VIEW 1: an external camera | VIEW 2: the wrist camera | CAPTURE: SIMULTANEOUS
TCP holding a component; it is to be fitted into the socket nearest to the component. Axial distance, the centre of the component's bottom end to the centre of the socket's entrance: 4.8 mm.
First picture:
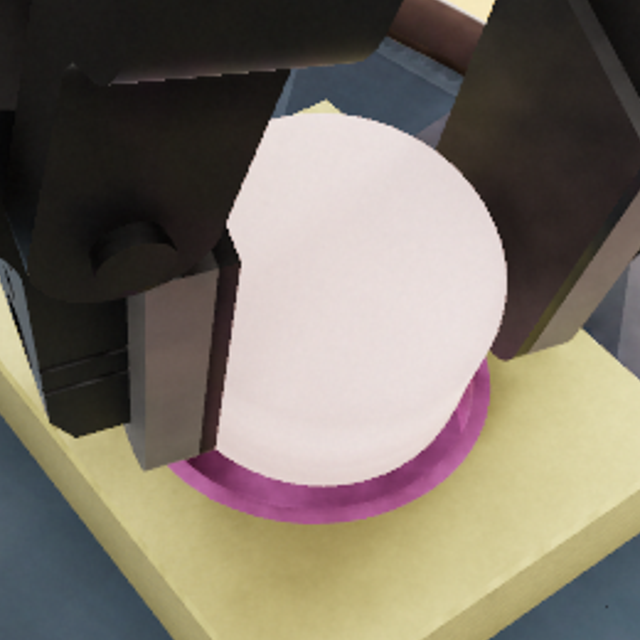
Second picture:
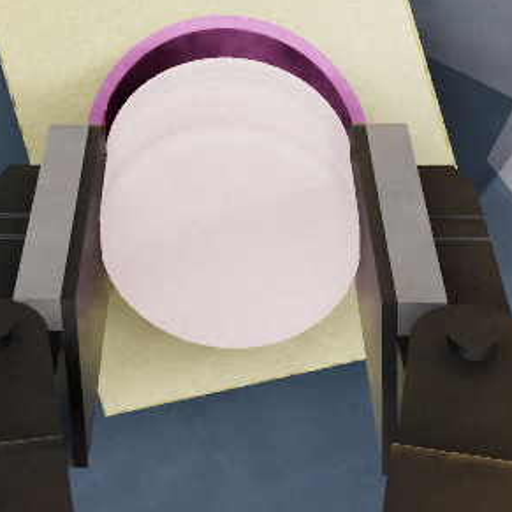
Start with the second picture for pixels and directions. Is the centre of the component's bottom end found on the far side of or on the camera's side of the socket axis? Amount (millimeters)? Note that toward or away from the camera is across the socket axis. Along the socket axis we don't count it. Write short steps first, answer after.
The second picture: leading end at (227, 164), socket at (226, 155)
The first picture: leading end at (314, 340), socket at (311, 373)
Let g be the gap along the axis, d the offset away from the second picture's camera, and s the offset to the right in the second picture
s ≈ 0.2 mm
In the second picture it looks 1.2 mm out along the axis: 0.3 g + 0.95 d = 1.2
In the first picture it looks 3.4 mm out along the axis: 0.64 g - 0.72 d + 0.26 s = 3.4
Solving: g = 4.9 mm, d = -0.3 mm
Final answer: camera's side, 0.3 mm
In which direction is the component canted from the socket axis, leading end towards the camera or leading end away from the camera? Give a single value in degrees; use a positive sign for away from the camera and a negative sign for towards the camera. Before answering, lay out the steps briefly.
If it were straight, the component would be seen about 18° from end-on
It's seen about 34° from end-on
Its rear end leans 34 - 18 = 16° away from the camera, so its leading end points towards the camera
Final answer: -16
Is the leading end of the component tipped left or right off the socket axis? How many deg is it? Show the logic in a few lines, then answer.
Leading end at (227, 164)
10 mm back along its center line: (228, 210)
If it were straight, that would be at (226, 190)
The difference has a component of 2.5 px right
At about 8.13 px/mm, that's 2.5 / 8.13 = 0.3 mm
Its rear end leans asin(0.3 / 10) = 2° that way, so its leading end points left
Final answer: left, 2°
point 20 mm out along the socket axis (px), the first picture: (317, 233)
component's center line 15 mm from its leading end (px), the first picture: (337, 266)
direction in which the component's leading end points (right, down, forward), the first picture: [-0.17, 0.32, 0.93]
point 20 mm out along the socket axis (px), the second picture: (224, 206)
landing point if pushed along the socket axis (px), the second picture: (228, 153)
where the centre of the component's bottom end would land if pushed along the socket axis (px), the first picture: (313, 370)
